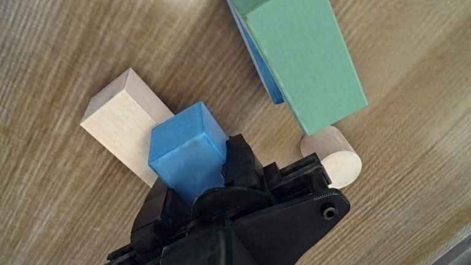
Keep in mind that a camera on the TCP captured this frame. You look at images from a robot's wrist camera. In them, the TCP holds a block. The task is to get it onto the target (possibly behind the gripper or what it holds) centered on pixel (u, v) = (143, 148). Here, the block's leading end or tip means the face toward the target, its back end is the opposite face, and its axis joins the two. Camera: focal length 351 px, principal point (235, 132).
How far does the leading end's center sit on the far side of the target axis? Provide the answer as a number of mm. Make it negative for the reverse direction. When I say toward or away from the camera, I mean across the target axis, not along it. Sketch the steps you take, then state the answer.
Leading end at (208, 156), target at (143, 148)
Gap along the axis ≈ 3.0 mm
Pushed straight on, it lands at (208, 153)
Its miss has a component of 4.9 px away from the camera
Scale that way ≈ 1.57 px/mm
Offset = 4.9 / 1.57 = 3.1 mm
Answer: 3.1

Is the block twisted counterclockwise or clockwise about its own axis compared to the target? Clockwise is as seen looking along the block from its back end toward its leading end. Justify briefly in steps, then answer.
Across its leading end, its midline runs from (185, 168) to (232, 143)
Matched to the target, that would run from (186, 170) to (231, 142)
So it's rolled about 5° clockwise
Answer: Clockwise

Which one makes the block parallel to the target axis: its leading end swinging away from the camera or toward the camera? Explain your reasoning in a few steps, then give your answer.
If it were straight, the block would be seen about 35° from end-on
It's seen about 37° from end-on
Its back end leans 37 - 35 = 2° away from the camera, so its leading end points toward the camera
Answer: Away

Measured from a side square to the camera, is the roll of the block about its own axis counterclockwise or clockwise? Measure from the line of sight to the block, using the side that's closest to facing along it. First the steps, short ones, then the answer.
Across its leading end, its midline runs from (185, 168) to (232, 143)
Square to the camera, that would run from (180, 159) to (236, 153)
So it's rolled about 27° counterclockwise
Answer: Counterclockwise

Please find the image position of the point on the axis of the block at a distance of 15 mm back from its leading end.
(210, 174)

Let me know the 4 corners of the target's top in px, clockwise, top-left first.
(76, 123), (124, 89), (202, 169), (159, 196)

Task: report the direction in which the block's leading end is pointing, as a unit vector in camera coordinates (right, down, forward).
[-0.12, -0.55, 0.83]
